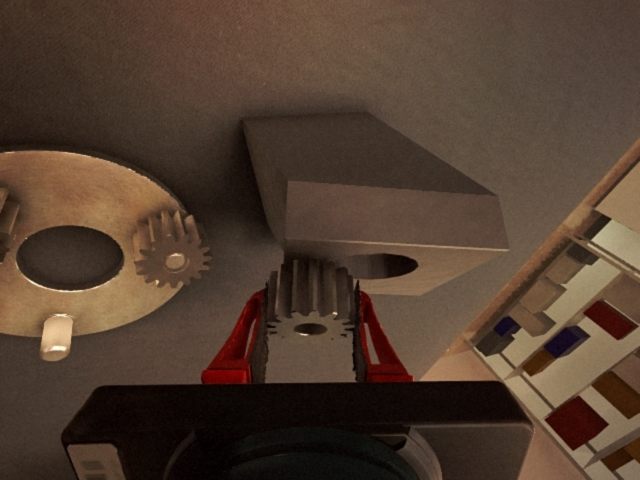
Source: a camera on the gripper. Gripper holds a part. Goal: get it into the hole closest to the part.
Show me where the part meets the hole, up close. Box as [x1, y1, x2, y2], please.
[120, 120, 480, 480]
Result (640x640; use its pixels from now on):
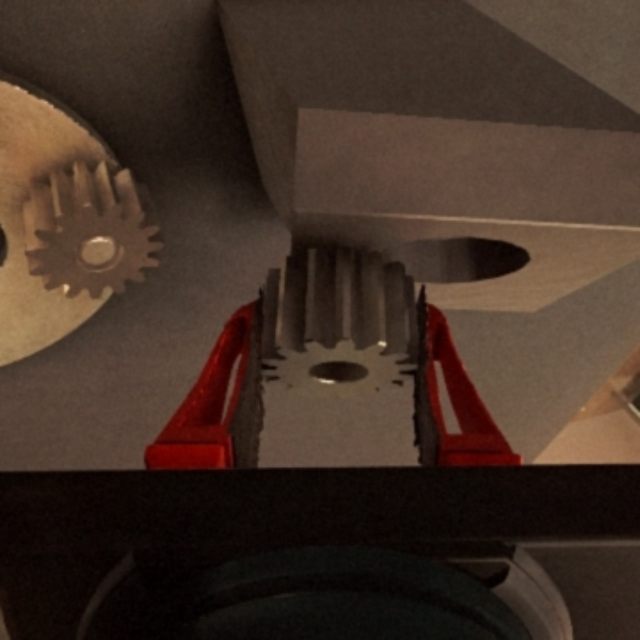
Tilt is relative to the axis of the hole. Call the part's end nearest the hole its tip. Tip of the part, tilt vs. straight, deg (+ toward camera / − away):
-14°
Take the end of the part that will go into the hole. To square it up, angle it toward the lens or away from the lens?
Toward the lens
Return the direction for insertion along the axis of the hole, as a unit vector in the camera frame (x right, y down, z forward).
[0.01, -0.93, 0.37]
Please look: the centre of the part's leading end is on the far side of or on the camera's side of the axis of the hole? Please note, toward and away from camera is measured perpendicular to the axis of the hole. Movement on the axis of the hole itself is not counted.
camera's side
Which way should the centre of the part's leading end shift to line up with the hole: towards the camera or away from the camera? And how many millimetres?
away, 2.6 mm
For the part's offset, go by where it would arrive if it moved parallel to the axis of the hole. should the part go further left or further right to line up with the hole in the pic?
further right
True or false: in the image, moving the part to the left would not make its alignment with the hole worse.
False
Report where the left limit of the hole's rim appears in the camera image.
(368, 263)
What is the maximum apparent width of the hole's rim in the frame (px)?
161 px
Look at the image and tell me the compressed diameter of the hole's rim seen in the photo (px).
46 px
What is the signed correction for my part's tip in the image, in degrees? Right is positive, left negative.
2°
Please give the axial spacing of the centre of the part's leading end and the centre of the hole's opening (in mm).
7.0 mm
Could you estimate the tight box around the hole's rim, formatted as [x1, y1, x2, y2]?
[368, 237, 529, 283]
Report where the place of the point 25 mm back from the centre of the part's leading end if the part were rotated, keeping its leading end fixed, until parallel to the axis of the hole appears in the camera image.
(337, 376)
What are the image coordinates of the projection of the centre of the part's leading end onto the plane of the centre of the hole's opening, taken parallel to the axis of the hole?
(339, 261)
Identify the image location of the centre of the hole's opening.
(447, 263)
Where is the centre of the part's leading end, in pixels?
(339, 285)
